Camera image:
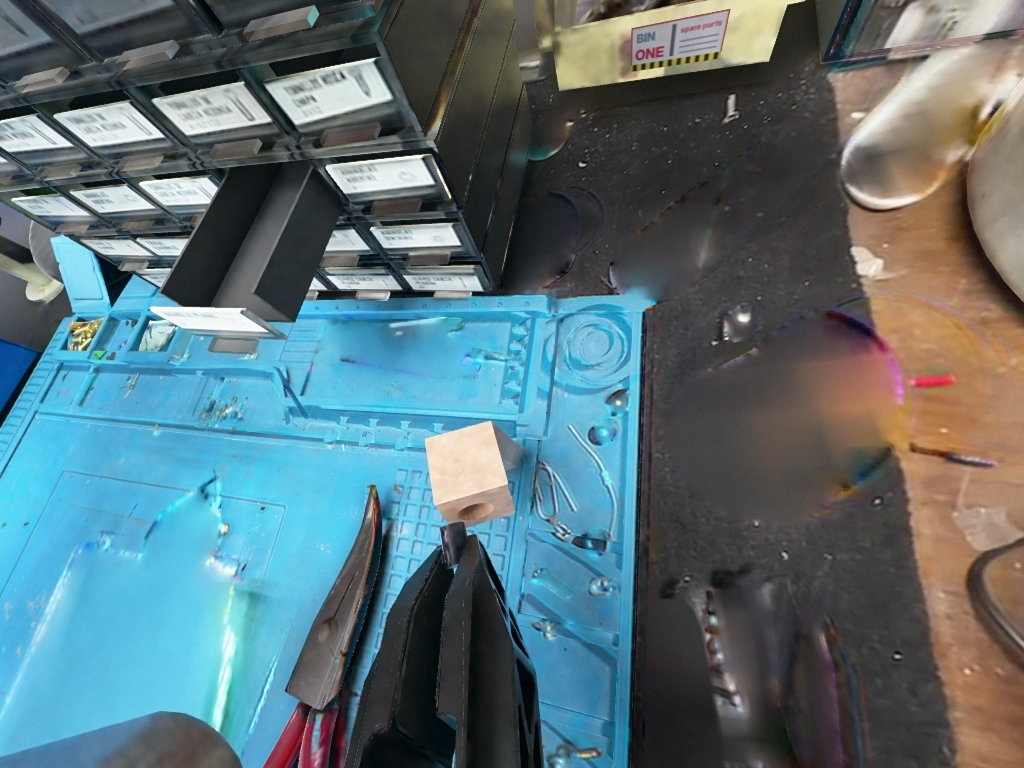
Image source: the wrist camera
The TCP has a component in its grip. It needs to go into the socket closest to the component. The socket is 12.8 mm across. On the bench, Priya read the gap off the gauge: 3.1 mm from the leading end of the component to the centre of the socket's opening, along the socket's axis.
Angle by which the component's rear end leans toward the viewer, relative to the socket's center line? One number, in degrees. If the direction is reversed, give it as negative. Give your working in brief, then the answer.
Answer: If it were straight, the component would be seen about 69° from end-on
It's seen about 80° from end-on
Its rear end leans 80 - 69 = 11° away from the viewer, so its leading end points toward the viewer
=> -11
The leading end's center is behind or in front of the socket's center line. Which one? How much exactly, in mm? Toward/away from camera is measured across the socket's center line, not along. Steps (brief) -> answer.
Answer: Leading end at (451, 525), socket at (475, 511)
Gap along the axis ≈ 3.1 mm
Pushed straight in, it lands at (450, 517)
Its miss has a component of 0.7 px toward the viewer
Scale that way ≈ 1.16 px/mm
Offset = 0.7 / 1.16 = 0.6 mm
=> 0.6 mm in front
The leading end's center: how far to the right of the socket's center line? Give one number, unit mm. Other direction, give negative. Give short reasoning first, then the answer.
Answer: Leading end at (451, 525), socket at (475, 511)
Gap along the axis ≈ 3.1 mm
Pushed straight in, it lands at (450, 517)
Its miss has a component of 25.6 px to the left
Scale that way ≈ 2.97 px/mm
Offset = 25.6 / 2.97 = 8.6 mm
=> -8.6
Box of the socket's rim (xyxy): [456, 503, 493, 520]
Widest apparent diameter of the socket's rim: 38 px
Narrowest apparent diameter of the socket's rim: 15 px
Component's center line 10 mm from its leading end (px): (457, 557)
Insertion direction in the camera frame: [-0.25, -0.74, 0.62]
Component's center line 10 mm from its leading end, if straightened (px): (456, 556)
